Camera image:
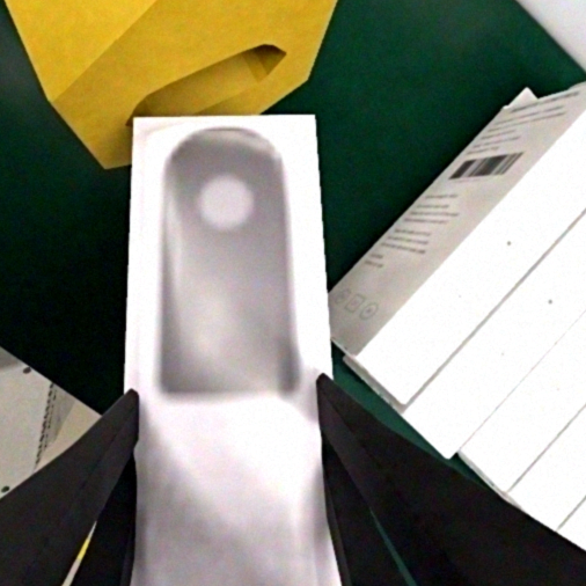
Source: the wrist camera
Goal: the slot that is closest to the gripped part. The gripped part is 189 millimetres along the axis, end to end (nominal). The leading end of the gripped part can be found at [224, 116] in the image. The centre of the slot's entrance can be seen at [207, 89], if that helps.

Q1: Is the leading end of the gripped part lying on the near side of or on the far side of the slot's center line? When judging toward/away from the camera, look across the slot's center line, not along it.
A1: Near side
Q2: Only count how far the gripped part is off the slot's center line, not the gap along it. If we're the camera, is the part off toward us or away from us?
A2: toward us
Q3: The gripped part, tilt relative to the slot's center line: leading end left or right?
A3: Right
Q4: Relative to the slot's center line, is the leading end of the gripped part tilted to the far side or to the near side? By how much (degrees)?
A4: Far side, 7 degrees
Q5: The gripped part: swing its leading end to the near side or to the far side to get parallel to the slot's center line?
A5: Near side
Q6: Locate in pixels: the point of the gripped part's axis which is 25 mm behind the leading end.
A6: [225, 196]
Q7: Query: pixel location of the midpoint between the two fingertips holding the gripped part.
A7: [227, 393]
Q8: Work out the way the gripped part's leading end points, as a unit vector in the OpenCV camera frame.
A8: [-0.02, -0.98, 0.21]
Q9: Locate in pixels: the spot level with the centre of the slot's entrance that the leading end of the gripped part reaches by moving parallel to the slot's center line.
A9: [206, 81]
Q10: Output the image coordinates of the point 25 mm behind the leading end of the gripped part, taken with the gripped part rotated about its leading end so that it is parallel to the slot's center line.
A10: [262, 188]
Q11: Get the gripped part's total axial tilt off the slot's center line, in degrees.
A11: 25 degrees
